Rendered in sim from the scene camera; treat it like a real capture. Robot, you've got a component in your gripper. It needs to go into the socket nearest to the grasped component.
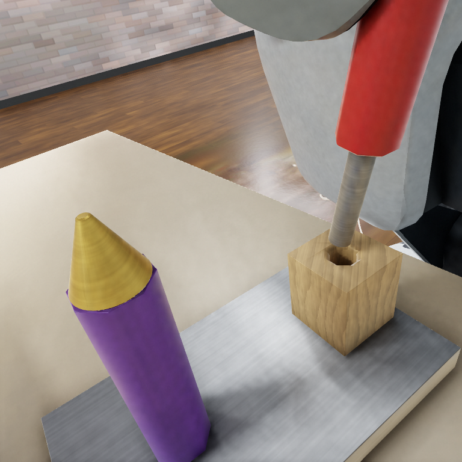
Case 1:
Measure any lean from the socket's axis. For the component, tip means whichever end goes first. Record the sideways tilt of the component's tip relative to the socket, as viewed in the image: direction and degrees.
Left, 9.9°
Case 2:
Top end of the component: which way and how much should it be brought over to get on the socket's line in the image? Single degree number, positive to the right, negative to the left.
-9.9°
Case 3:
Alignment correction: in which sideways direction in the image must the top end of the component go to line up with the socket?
Left
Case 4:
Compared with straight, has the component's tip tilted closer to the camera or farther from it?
Farther from the camera.
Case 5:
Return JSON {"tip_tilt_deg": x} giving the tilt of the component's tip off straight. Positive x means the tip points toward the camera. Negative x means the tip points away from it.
{"tip_tilt_deg": -3.6}
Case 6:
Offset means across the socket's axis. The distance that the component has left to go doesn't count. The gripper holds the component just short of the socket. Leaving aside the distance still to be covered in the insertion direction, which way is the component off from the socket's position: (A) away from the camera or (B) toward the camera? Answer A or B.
A
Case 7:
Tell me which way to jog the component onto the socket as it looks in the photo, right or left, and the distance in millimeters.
Right, 1.4 millimeters
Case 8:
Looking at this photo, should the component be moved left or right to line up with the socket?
It should be moved right.
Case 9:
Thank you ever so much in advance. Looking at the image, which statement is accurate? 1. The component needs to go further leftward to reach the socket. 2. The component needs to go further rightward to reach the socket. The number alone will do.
2
